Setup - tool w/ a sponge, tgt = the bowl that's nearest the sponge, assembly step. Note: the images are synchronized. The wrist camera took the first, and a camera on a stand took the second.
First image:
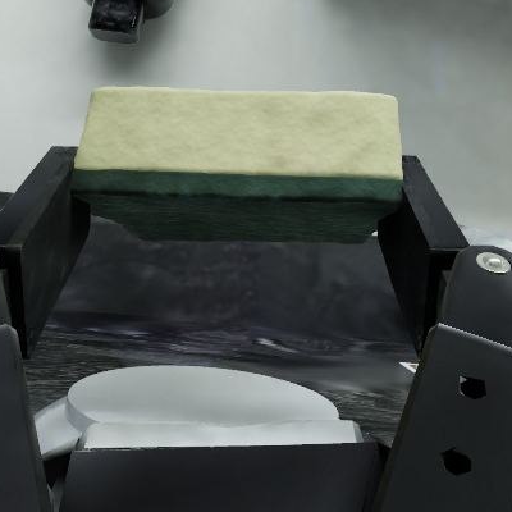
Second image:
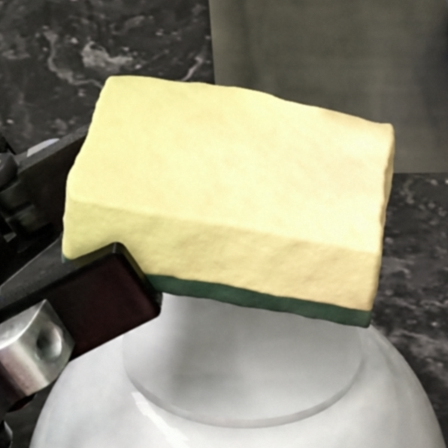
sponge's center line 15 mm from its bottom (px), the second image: [235, 183]
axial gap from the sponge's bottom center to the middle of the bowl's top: 38.1 mm
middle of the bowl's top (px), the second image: [242, 345]
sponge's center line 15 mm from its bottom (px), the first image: [246, 169]
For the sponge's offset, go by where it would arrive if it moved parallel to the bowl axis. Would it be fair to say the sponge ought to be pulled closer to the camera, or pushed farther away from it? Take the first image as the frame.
pushed
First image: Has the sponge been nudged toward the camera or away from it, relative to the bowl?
Toward it
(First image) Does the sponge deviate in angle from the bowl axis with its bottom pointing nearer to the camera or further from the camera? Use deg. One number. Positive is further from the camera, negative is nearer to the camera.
-7
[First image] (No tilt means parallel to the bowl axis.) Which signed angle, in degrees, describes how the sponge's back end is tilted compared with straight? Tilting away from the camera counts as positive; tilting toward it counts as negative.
+7°
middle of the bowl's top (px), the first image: [207, 397]
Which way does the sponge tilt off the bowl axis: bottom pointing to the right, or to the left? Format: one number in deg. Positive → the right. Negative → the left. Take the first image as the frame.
4
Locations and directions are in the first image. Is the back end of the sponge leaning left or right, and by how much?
Left, 4°
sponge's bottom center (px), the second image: [227, 233]
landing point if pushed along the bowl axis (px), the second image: [225, 350]
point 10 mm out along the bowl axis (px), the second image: [242, 315]
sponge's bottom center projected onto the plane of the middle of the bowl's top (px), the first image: [217, 403]
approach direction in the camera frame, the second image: [-0.01, 0.81, 0.58]
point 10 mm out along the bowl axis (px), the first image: [214, 349]
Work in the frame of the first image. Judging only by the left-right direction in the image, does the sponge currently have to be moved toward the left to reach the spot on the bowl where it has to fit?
Yes
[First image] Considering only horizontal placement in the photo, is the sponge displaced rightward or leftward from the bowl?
It's displaced rightward.
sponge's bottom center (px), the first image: [242, 228]
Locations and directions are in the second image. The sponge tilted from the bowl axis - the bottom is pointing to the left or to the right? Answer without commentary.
left
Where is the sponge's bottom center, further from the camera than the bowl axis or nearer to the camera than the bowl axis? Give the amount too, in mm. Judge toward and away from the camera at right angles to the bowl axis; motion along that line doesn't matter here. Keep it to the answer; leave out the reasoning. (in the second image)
nearer, 2.6 mm
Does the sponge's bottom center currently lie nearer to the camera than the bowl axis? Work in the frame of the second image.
yes
